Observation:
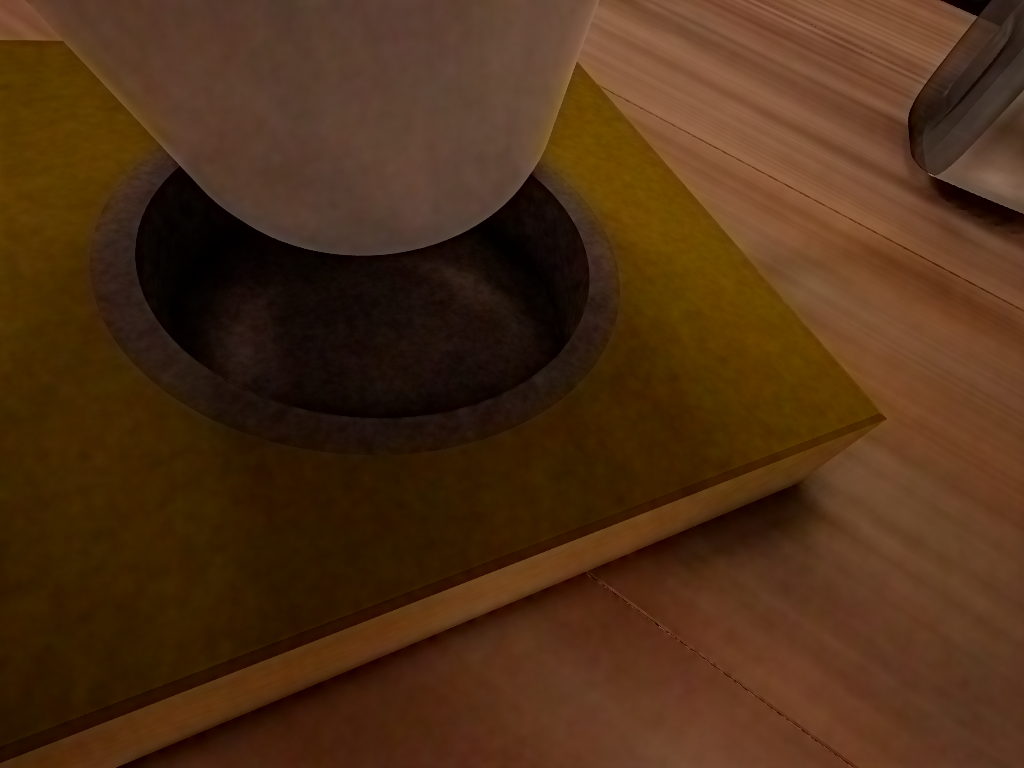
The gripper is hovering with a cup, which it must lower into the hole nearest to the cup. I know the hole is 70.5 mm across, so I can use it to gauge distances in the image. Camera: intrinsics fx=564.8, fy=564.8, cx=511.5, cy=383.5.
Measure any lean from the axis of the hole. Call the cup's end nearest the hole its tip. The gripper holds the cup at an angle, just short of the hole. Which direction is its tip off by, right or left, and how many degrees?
Right, 9.3 degrees
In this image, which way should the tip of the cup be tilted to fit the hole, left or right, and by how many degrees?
Left, 9.3 degrees
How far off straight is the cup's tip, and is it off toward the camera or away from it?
14.4°, away from the camera
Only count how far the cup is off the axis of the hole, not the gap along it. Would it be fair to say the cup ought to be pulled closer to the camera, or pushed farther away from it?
pulled
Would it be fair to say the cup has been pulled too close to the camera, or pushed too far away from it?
pushed
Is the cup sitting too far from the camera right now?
Yes
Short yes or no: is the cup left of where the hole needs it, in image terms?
Yes
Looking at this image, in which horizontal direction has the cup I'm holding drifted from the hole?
To the left.
